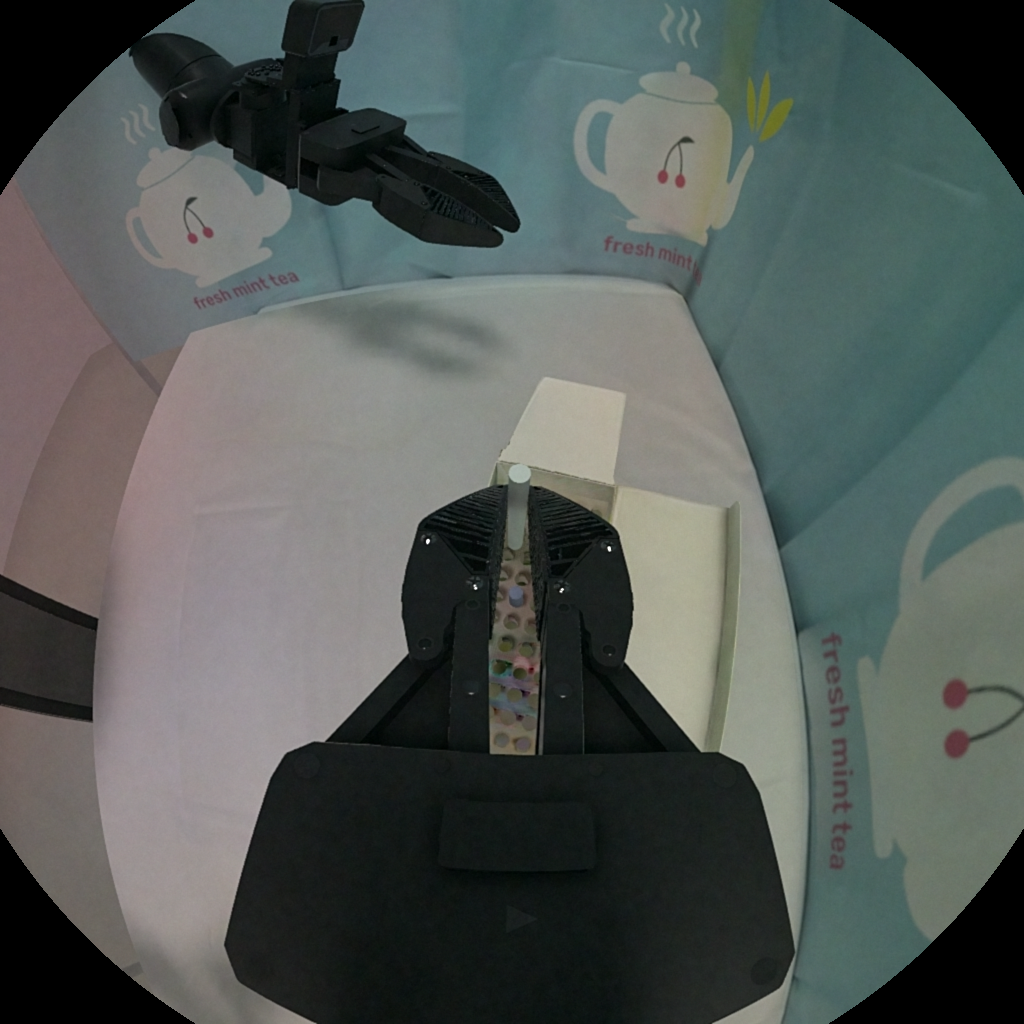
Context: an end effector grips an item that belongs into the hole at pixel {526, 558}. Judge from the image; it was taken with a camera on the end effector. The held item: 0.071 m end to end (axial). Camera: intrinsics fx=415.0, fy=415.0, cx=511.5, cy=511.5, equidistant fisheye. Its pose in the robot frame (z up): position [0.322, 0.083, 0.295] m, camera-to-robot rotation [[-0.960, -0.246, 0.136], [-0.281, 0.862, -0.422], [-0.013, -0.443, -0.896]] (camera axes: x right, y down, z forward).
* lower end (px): (515, 543)
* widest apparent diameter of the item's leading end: 15 px
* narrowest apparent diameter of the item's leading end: 14 px
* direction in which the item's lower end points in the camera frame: [-0.02, 0.45, 0.89]
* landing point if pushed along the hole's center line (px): (515, 564)
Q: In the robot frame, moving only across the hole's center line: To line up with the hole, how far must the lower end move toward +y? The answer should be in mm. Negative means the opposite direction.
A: -5
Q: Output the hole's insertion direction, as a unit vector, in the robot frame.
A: [0.00, 0.00, -1.00]
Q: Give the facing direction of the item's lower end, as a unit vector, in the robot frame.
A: [0.03, 0.01, -1.00]
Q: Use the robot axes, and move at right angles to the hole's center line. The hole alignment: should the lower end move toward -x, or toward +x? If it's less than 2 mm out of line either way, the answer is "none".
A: -x
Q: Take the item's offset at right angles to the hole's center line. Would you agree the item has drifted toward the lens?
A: Yes
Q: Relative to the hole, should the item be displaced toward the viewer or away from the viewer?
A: Away from the viewer
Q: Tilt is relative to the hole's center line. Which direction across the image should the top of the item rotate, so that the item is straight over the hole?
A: Left
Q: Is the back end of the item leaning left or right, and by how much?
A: Right, 2°
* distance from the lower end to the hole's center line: 8 mm
